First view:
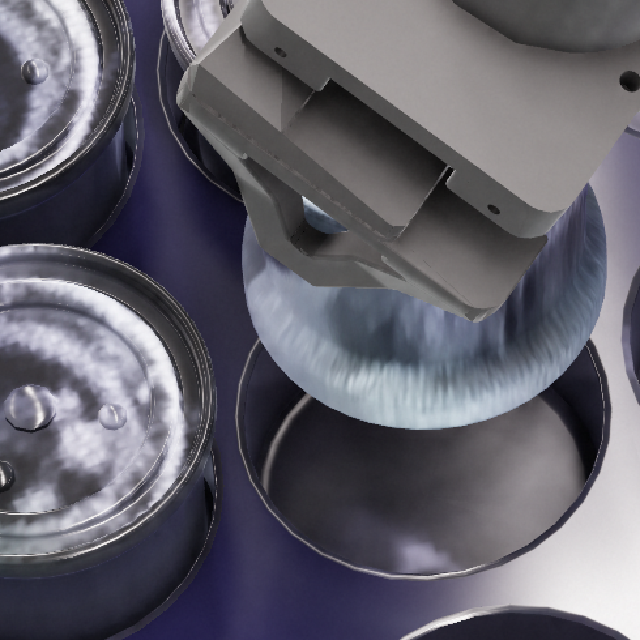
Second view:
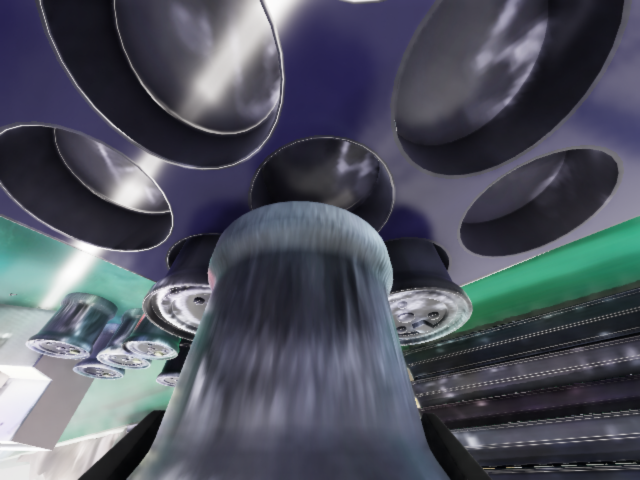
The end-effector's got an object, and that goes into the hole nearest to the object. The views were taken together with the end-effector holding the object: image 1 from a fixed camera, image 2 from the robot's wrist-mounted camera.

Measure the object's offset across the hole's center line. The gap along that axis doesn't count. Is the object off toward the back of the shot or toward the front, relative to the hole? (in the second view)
Toward the back
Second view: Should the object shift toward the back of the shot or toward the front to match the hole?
Toward the front
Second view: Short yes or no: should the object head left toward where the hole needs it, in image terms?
No
